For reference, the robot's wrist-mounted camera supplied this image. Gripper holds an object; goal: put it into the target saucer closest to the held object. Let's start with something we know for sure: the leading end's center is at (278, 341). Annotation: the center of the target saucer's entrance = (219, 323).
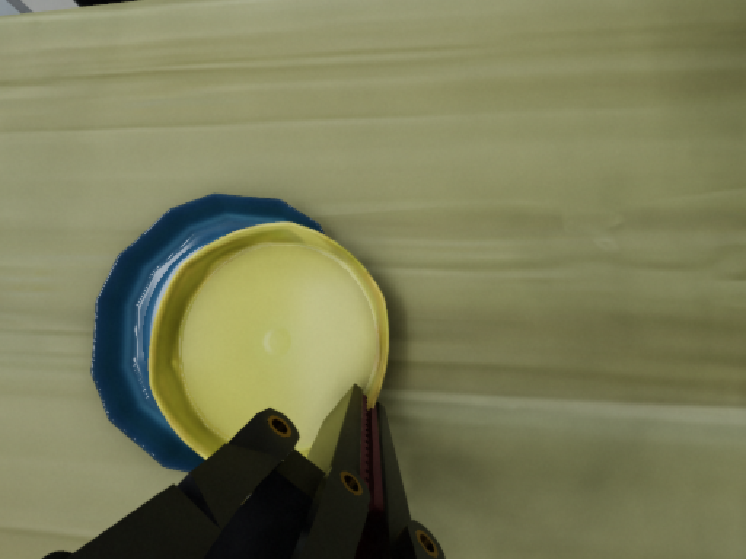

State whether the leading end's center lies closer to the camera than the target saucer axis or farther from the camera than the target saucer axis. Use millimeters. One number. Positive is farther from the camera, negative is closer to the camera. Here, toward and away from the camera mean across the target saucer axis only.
-32

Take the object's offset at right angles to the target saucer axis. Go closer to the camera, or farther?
Farther.

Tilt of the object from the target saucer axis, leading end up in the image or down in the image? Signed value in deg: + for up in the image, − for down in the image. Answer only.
0

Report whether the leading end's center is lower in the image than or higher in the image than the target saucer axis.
lower

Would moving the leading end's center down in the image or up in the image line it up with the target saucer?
up

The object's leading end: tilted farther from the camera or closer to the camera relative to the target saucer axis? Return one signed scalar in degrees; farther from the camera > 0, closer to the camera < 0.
0

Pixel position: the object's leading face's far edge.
(181, 333)

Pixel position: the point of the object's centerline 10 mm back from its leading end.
(270, 341)

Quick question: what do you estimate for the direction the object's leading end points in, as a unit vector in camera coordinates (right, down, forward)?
[0.10, 0.18, 0.98]

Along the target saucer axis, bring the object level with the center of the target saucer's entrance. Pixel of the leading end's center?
(278, 341)
